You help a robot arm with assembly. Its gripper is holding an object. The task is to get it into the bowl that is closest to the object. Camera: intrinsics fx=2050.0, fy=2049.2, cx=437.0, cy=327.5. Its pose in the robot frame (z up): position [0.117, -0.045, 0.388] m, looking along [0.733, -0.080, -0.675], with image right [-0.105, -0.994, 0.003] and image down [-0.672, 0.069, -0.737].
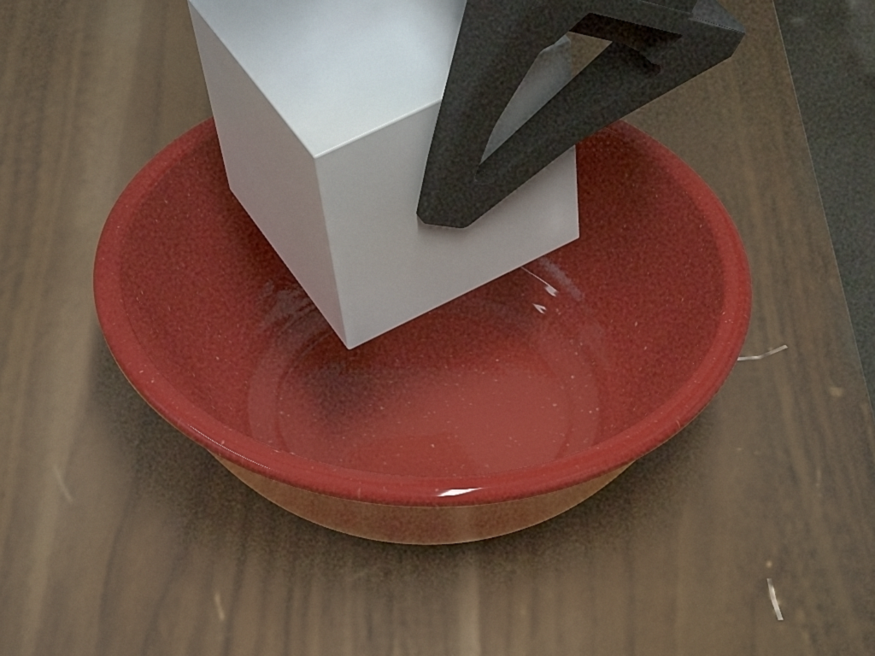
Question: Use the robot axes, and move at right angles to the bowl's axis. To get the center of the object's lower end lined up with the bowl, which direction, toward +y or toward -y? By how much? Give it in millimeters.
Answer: 4.8 mm -y
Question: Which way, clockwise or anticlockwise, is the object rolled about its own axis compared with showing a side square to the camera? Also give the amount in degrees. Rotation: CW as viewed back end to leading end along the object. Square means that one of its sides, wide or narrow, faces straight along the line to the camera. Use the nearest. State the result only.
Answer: 24° anticlockwise
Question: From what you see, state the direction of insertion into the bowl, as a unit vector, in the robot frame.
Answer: [0.00, 0.00, -1.00]
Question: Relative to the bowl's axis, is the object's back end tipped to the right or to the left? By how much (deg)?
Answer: 5° left
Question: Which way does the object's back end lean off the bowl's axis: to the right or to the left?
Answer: left
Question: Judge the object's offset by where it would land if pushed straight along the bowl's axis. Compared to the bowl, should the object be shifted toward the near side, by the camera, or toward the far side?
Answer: Toward the near side, 10.0 mm.
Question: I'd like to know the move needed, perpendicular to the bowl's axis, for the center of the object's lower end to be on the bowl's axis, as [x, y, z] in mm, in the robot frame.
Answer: [-10.5, -4.8, 0.0]
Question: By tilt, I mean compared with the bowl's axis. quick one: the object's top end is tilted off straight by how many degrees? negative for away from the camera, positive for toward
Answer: +7°
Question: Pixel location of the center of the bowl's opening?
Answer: [424, 259]
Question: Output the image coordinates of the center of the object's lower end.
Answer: [401, 213]
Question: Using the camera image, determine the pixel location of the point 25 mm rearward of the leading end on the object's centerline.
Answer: [391, 142]
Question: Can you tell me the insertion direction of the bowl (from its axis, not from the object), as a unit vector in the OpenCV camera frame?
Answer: [0.00, 0.74, 0.68]
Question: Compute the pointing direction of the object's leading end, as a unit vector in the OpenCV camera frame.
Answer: [0.08, 0.65, 0.76]
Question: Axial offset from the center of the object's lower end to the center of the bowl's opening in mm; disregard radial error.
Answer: 6.9 mm
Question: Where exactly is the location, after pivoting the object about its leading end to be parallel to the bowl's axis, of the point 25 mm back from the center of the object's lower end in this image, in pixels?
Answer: [400, 134]
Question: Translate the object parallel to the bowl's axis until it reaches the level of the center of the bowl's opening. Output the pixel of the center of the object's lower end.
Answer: [401, 234]
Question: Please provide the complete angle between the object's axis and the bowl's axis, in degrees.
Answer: 8
